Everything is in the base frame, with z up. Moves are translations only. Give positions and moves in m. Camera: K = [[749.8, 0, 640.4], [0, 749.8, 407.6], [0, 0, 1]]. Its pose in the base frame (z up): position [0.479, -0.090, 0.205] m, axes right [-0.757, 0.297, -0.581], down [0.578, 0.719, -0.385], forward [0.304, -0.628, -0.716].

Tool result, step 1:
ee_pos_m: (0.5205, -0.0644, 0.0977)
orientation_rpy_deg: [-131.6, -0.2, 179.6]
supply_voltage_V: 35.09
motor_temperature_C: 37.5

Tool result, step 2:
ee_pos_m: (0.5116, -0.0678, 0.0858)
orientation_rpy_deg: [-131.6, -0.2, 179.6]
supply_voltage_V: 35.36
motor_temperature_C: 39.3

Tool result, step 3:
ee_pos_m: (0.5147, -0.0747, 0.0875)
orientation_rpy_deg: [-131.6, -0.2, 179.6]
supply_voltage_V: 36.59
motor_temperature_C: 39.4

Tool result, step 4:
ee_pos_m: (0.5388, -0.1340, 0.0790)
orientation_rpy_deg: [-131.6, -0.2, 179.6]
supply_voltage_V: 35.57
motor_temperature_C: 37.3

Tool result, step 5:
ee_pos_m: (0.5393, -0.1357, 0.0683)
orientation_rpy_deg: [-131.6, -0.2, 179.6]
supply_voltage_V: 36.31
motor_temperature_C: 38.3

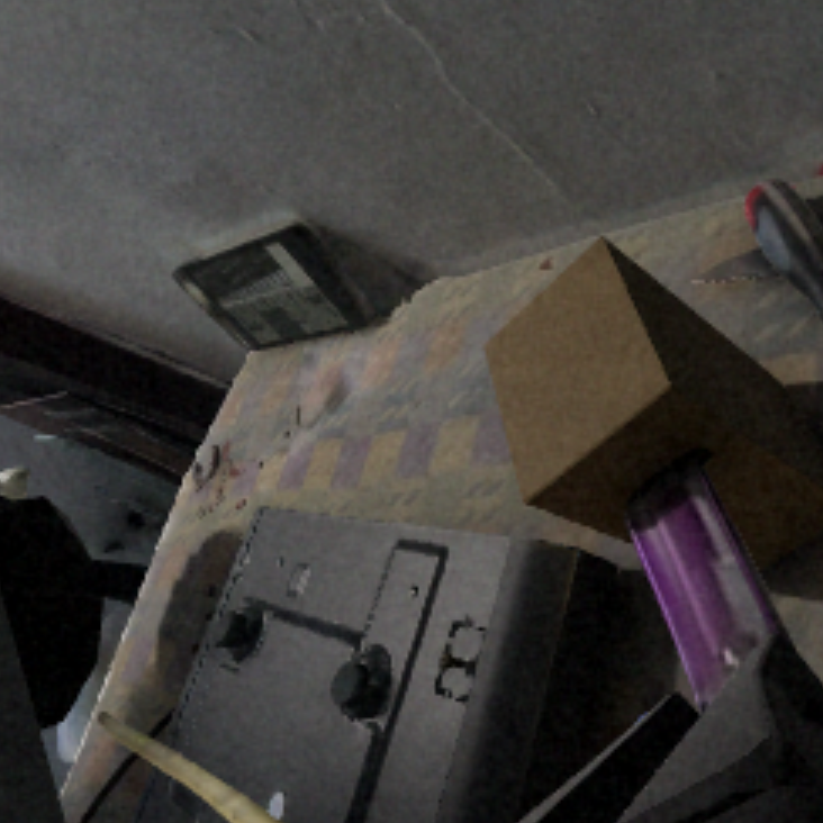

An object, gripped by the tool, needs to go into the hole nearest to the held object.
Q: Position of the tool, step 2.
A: (0.5116, -0.0678, 0.0858)

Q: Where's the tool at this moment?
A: (0.5393, -0.1357, 0.0683)
